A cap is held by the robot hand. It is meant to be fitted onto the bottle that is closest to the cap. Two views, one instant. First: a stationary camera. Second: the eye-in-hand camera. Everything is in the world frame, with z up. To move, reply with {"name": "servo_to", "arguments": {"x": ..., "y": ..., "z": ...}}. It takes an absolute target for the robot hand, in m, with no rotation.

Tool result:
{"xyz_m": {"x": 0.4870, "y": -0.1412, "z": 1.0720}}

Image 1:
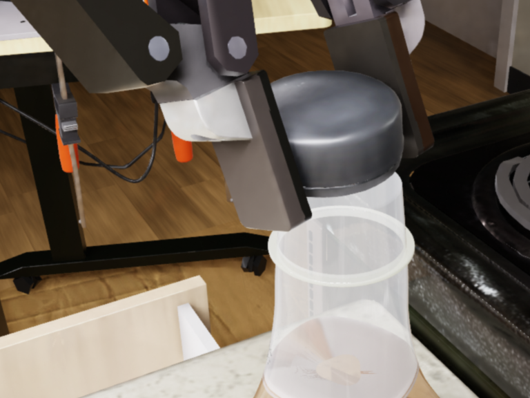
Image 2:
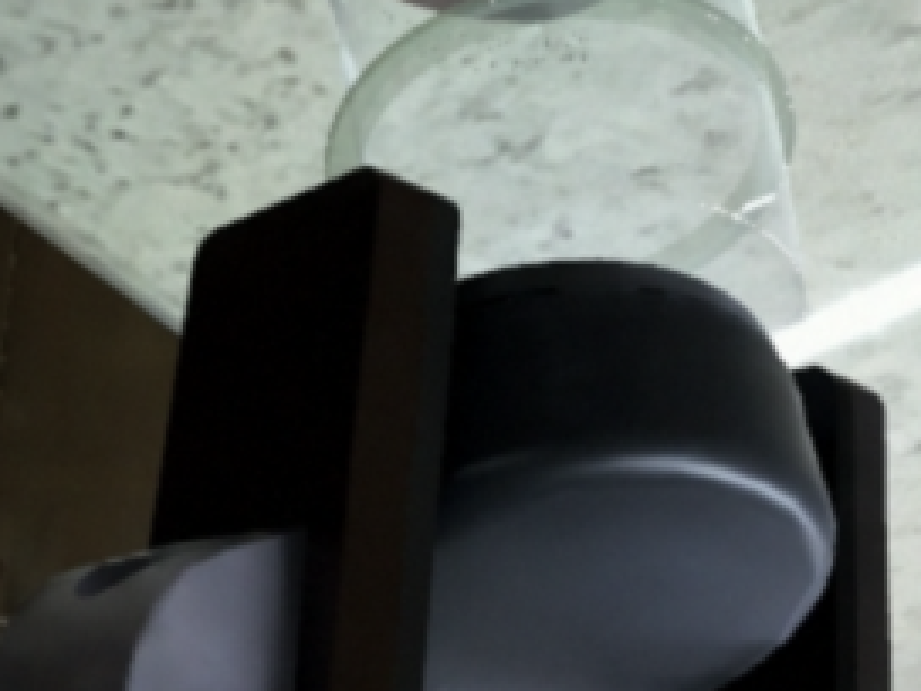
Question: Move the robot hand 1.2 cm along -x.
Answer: {"name": "servo_to", "arguments": {"x": 0.4750, "y": -0.1412, "z": 1.0720}}
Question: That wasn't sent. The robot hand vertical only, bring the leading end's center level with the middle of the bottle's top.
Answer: {"name": "servo_to", "arguments": {"x": 0.4870, "y": -0.1412, "z": 1.0681}}
